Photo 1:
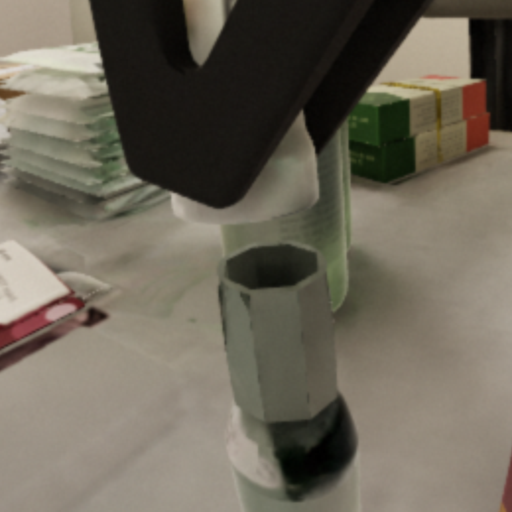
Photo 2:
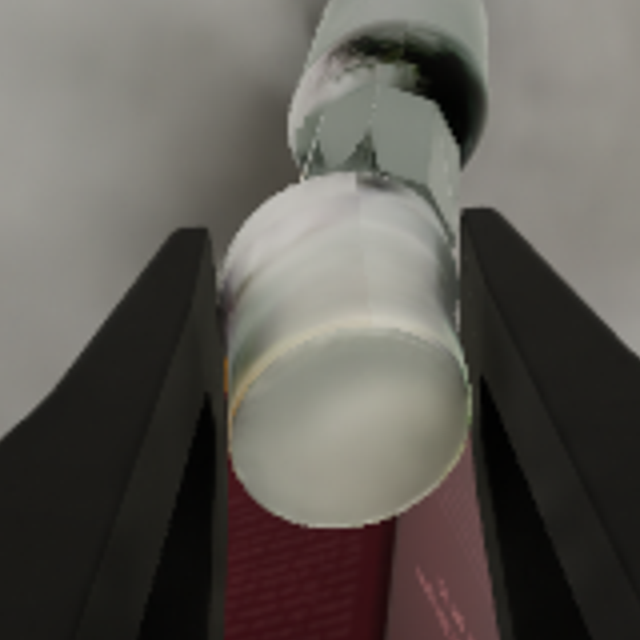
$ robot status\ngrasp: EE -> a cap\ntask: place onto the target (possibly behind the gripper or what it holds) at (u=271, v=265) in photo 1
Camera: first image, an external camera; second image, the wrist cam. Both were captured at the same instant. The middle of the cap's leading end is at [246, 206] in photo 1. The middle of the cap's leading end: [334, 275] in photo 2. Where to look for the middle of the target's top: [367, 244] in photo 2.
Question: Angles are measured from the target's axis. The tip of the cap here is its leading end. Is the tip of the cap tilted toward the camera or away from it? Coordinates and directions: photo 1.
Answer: toward
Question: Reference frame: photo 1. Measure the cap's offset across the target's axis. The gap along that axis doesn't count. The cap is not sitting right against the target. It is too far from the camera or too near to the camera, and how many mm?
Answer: Too near to the camera, by 1.2 mm.
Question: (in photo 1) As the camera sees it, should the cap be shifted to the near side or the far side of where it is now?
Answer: the far side
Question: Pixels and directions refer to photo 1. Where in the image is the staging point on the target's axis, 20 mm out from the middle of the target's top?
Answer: [258, 130]
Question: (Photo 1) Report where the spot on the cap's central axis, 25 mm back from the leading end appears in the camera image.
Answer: [227, 21]
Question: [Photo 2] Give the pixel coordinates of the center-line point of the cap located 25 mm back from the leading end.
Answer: [347, 403]
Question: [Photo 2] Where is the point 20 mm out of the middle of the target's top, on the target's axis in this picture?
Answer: [350, 347]
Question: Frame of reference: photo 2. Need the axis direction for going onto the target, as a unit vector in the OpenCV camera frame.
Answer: [0.10, -0.31, 0.95]
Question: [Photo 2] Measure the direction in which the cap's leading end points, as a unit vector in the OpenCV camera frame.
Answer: [-0.04, -0.22, 0.97]
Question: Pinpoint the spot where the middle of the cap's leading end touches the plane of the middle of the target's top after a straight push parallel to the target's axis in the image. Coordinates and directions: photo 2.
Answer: [344, 228]
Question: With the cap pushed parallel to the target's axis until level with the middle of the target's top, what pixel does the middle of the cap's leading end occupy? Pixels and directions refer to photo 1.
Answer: [253, 271]
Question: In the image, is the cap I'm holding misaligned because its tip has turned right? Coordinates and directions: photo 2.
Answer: No
